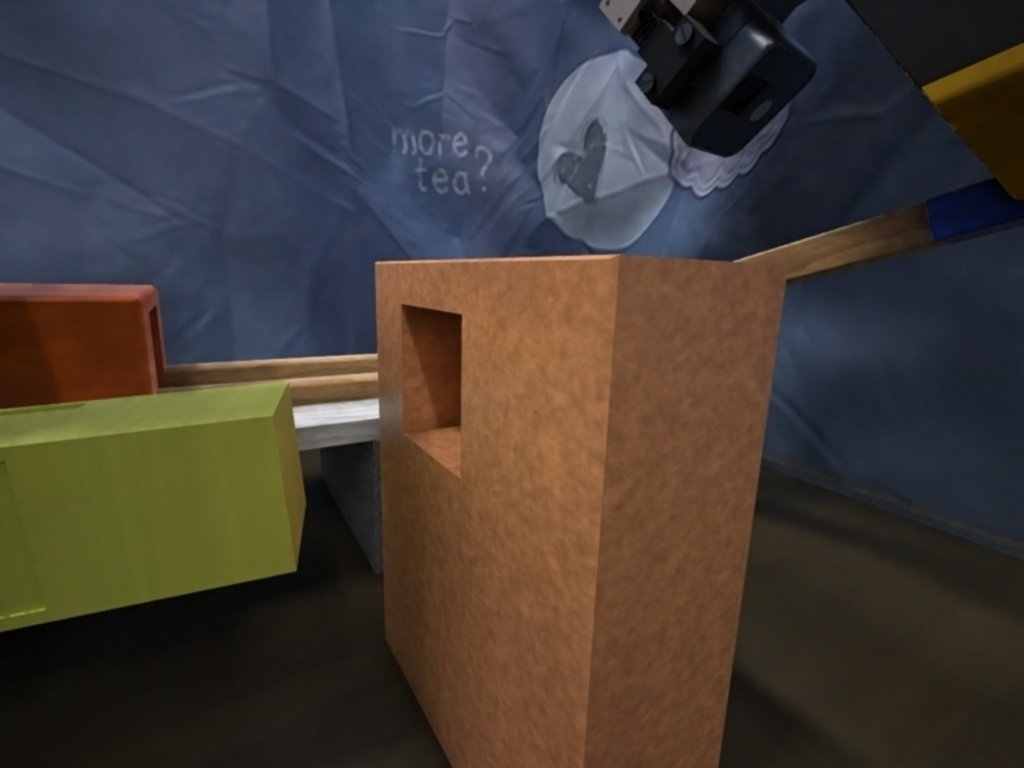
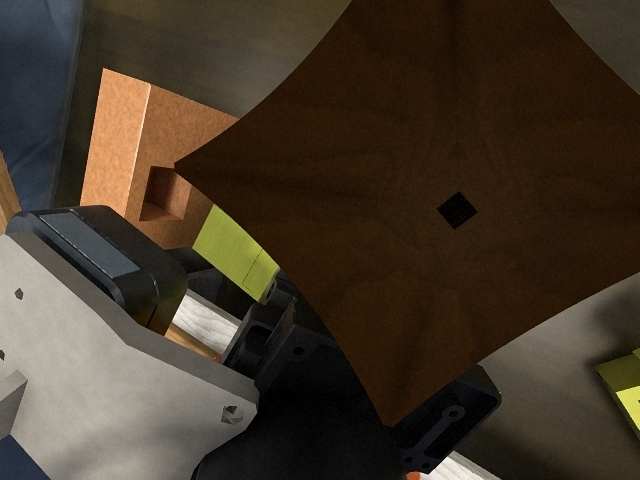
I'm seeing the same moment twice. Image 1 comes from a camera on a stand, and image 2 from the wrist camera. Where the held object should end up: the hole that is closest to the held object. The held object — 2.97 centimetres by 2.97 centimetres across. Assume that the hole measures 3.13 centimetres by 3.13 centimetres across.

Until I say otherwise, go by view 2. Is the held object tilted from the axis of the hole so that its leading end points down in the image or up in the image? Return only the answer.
Up
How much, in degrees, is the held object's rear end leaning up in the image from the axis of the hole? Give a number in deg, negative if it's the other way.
-11
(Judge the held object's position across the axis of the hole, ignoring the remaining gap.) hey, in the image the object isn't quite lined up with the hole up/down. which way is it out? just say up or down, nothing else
down
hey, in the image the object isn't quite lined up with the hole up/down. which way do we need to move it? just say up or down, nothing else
up
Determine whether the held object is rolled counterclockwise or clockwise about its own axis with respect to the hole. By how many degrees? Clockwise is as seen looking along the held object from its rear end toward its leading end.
Counterclockwise, 1 degree
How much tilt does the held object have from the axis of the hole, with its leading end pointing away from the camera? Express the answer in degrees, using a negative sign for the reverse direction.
-8
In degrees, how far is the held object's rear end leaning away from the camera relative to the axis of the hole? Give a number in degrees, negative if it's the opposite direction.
8
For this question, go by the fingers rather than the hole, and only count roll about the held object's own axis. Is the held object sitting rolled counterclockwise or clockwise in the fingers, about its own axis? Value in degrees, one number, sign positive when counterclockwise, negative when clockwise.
-1
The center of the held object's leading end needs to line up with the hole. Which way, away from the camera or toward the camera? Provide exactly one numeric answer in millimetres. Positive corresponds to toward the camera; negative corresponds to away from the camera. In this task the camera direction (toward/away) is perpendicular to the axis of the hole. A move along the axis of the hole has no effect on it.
18.5
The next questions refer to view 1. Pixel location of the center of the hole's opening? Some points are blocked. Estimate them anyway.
[428, 383]
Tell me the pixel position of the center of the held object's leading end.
[292, 466]
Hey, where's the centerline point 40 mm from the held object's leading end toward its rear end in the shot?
[52, 501]
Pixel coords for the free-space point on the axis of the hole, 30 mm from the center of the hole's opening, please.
[271, 397]
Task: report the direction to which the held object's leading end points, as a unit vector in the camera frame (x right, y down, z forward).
[0.95, -0.11, 0.30]
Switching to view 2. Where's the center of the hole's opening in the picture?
[168, 195]
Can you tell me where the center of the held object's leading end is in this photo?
[219, 224]
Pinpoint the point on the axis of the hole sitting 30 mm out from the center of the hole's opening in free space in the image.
[207, 213]
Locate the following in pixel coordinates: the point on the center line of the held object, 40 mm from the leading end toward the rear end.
[269, 263]
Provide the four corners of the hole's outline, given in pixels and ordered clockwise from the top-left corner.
[150, 165], [195, 171], [183, 219], [138, 221]
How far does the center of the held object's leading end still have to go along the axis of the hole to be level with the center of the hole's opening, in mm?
26.3 mm
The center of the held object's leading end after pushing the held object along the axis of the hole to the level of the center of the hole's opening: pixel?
[187, 208]
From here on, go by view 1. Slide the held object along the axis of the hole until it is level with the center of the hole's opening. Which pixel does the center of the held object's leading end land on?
[414, 447]
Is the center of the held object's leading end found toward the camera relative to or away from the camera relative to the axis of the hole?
Away
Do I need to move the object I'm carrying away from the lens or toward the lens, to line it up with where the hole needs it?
I need to move it toward the lens.
